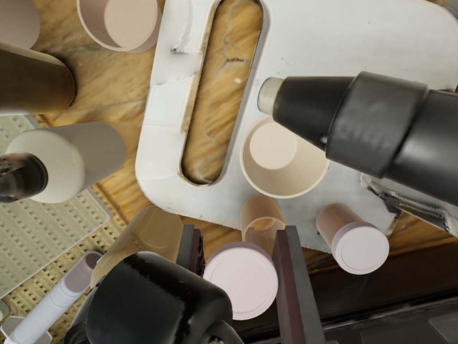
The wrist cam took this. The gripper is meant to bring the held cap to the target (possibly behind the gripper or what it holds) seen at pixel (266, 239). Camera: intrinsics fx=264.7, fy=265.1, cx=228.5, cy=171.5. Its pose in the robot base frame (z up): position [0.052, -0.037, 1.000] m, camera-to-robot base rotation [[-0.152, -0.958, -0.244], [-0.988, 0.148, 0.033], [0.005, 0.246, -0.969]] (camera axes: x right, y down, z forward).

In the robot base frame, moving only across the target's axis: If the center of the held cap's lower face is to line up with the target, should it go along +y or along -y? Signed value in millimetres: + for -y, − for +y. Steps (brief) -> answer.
Move right ≈ 12.4 mm, along [0.03, -1.00, 0.00]
Move farther from the camera ≈ 5.2 mm, along [-1.00, -0.03, 0.00]
y: 12.4 × -1.0 + 5.2 × -0.03 = -12.6 mm
Answer: 12.6

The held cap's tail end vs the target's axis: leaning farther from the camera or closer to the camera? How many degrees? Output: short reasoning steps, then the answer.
Leading end at (239, 276)
10 mm back along its center line: (240, 292)
If it were straight, that would be at (241, 297)
The difference has a component of 5.2 px closer to the camera
At about 2.96 px/mm, that's 5.2 / 2.96 = 1.8 mm
Its tail end leans asin(1.8 / 10) = 10° that way, so its leading end points farther from the camera
Answer: closer, 10 deg

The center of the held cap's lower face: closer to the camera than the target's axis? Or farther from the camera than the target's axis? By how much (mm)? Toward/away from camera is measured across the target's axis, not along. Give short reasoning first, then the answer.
Leading end at (239, 276), target at (266, 239)
Gap along the axis ≈ 29.6 mm
Pushed straight on, it lands at (236, 233)
Its miss has a component of 10.8 px closer to the camera
Scale that way ≈ 2.08 px/mm
Offset = 10.8 / 2.08 = 5.2 mm
Answer: closer, 5.2 mm

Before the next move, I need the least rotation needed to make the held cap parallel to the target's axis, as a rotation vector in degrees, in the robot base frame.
[0, -10, 0]

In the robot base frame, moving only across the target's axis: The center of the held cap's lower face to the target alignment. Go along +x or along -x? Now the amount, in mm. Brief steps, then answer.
Move right ≈ 12.4 mm, along [0.03, -1.00, 0.00]
Move farther from the camera ≈ 5.2 mm, along [-1.00, -0.03, 0.00]
x: 12.4 × 0.03 + 5.2 × -1.0 = -4.8 mm
Answer: -x, 4.8 mm

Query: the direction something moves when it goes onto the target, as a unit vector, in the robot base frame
[0.00, 0.00, -1.00]

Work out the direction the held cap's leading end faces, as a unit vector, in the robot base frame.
[-0.17, 0.00, -0.98]

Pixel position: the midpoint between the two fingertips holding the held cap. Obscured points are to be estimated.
(239, 243)

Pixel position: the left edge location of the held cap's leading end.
(204, 282)

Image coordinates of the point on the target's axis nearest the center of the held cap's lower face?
(279, 283)

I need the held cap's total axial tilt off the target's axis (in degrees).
10 deg
